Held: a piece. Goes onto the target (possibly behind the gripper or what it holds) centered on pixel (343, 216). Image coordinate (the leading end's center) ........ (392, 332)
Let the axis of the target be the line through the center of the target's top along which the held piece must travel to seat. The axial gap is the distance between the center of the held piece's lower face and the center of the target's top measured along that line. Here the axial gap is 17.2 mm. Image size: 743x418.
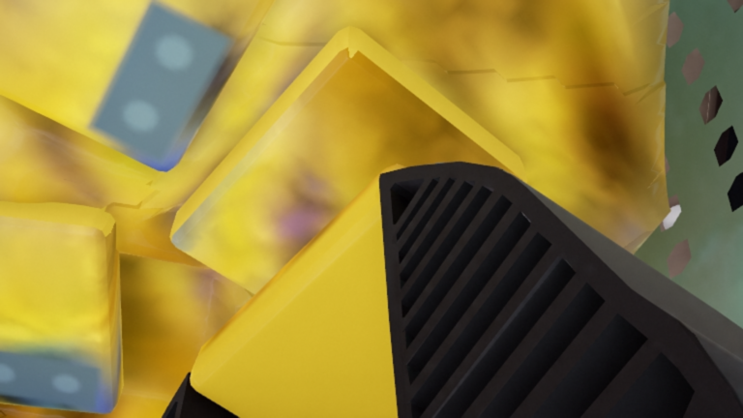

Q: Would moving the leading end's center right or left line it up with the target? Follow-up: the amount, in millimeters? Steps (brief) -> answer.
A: Leading end at (392, 332), target at (343, 216)
Gap along the axis ≈ 17.2 mm
Pushed straight on, it lands at (389, 244)
Its miss has a component of 46.3 px right
Scale that way ≈ 7.36 px/mm
Offset = 46.3 / 7.36 = 6.3 mm
Answer: Left, 6.3 mm
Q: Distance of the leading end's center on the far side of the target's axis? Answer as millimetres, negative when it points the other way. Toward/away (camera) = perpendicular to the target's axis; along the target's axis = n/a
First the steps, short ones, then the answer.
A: Leading end at (392, 332), target at (343, 216)
Gap along the axis ≈ 17.2 mm
Pushed straight on, it lands at (389, 244)
Its miss has a component of 27.5 px away from the camera
Scale that way ≈ 5.85 px/mm
Offset = 27.5 / 5.85 = 4.7 mm
Answer: 4.7
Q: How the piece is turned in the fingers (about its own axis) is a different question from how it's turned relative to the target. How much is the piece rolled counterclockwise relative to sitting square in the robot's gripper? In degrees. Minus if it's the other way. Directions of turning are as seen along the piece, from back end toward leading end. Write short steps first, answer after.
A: Across its leading end, its midline runs from (285, 259) to (489, 399)
Square in the fingers, that would run from (284, 260) to (490, 398)
So it's rolled about 1° clockwise
Answer: -1
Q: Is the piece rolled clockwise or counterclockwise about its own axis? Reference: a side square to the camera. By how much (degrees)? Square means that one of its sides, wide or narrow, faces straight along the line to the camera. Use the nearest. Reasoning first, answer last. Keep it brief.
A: Across its leading end, its midline runs from (285, 259) to (489, 399)
Square to the camera, that would run from (262, 310) to (524, 354)
So it's rolled about 33° clockwise
Answer: Clockwise, 33°
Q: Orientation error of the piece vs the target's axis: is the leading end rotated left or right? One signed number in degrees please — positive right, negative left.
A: 8
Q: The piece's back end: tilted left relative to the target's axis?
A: Yes
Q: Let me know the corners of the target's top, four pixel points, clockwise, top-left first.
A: (347, 38), (535, 187), (341, 351), (161, 243)
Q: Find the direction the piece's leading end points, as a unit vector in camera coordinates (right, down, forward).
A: [0.13, -0.58, 0.81]
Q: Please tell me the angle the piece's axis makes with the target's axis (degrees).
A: 8°
